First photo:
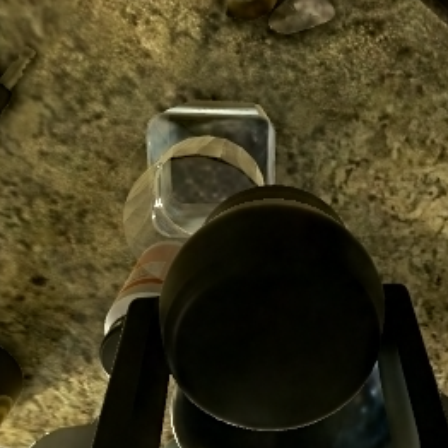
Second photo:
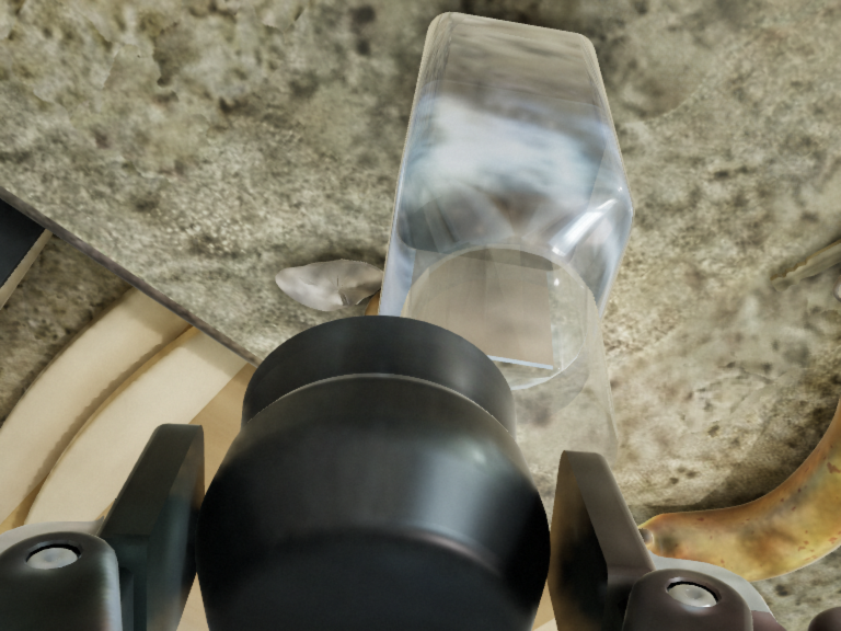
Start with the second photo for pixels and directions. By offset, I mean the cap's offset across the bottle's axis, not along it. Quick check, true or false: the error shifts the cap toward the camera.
True
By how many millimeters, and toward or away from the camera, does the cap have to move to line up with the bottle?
11.1 mm away from the camera.
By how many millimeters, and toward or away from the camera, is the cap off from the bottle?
11.1 mm toward the camera.
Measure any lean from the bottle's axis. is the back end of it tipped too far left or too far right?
right
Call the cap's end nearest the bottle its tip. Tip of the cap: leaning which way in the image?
Left
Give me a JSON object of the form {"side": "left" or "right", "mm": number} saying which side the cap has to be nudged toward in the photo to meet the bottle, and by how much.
{"side": "right", "mm": 21.8}
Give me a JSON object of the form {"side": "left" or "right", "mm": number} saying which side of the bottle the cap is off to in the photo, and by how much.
{"side": "left", "mm": 21.8}
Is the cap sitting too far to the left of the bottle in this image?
Yes
